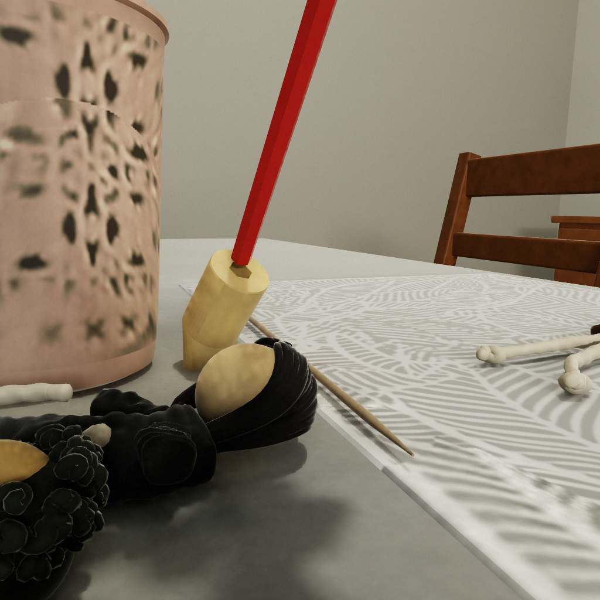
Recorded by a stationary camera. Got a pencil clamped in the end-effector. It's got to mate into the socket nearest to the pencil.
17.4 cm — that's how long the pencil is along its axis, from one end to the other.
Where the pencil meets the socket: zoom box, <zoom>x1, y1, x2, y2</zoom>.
<zoom>170, 180, 290, 300</zoom>
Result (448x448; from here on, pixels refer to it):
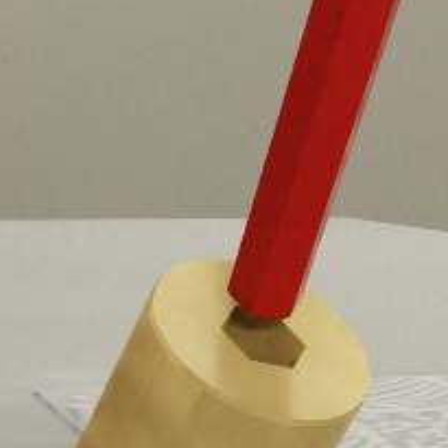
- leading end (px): (263,298)
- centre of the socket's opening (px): (263,337)
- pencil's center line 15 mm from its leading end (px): (302,174)
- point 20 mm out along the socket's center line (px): (351,173)
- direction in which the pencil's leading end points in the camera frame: [-0.31, 0.68, 0.66]
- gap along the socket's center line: 2.7 mm
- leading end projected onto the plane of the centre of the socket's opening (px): (252,319)
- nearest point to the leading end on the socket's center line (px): (275,316)
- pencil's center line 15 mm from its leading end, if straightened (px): (328,175)

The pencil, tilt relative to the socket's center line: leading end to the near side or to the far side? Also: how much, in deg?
7° to the far side

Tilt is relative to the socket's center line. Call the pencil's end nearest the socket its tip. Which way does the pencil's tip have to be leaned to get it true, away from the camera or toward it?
Toward

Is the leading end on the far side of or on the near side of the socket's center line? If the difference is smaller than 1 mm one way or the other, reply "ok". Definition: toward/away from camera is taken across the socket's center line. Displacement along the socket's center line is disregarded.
far side

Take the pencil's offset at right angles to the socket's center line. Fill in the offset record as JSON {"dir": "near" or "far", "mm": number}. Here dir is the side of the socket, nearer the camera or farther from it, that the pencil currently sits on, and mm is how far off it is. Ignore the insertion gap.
{"dir": "far", "mm": 1.7}

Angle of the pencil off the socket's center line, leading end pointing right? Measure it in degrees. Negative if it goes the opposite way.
+8

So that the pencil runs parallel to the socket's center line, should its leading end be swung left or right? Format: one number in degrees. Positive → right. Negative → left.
-8

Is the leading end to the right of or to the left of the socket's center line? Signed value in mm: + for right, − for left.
-1.8

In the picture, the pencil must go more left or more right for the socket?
More right
